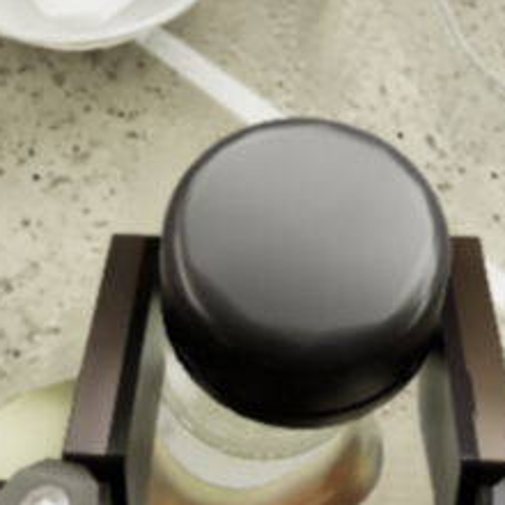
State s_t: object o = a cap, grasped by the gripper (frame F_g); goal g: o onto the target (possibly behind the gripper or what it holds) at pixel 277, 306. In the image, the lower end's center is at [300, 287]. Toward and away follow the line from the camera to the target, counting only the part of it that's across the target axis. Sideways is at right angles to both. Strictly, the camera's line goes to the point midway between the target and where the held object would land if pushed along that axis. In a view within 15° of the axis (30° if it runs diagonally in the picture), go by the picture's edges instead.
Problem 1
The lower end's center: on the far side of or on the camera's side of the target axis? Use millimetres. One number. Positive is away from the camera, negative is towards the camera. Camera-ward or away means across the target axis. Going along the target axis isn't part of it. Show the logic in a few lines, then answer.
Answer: Lower end at [300, 287], target at [277, 306]
Gap along the axis ≈ 10.0 mm
Pushed straight on, it lands at [291, 306]
Its miss has a component of 5.7 px away from the camera
Scale that way ≈ 6.57 px/mm
Offset = 5.7 / 6.57 = 0.9 mm
Answer: +0.9
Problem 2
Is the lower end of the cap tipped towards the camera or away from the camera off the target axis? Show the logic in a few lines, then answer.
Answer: Lower end at [300, 287]
10 mm back along its center line: [304, 248]
If it were straight, that would be at [310, 265]
The difference has a component of 13.4 px away from the camera
At about 7.19 px/mm, that's 13.4 / 7.19 = 1.9 mm
Its rear end leans asin(1.9 / 10) = 11° that way, so its lower end points towards the camera
Answer: Towards
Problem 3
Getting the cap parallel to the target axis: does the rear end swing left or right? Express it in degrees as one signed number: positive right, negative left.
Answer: +9
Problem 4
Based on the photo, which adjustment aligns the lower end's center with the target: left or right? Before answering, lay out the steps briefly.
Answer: Lower end at [300, 287], target at [277, 306]
Gap along the axis ≈ 10.0 mm
Pushed straight on, it lands at [291, 306]
Its miss has a component of 13.2 px right
Scale that way ≈ 6.65 px/mm
Offset = 13.2 / 6.65 = 2.0 mm
Answer: Left
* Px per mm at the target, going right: 6.7
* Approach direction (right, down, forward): [-0.15, 0.51, 0.85]
